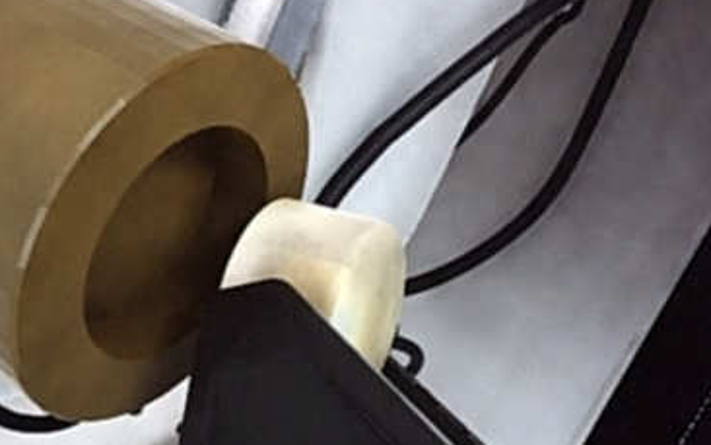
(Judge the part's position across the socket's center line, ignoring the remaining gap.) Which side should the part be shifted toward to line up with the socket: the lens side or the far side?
the lens side
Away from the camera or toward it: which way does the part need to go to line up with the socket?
toward
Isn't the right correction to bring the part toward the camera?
Yes
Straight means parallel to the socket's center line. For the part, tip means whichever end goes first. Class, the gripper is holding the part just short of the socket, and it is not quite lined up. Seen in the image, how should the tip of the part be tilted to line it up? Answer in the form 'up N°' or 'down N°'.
up 14°
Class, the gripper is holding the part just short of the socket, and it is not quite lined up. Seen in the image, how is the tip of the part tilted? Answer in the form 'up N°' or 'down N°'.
down 14°
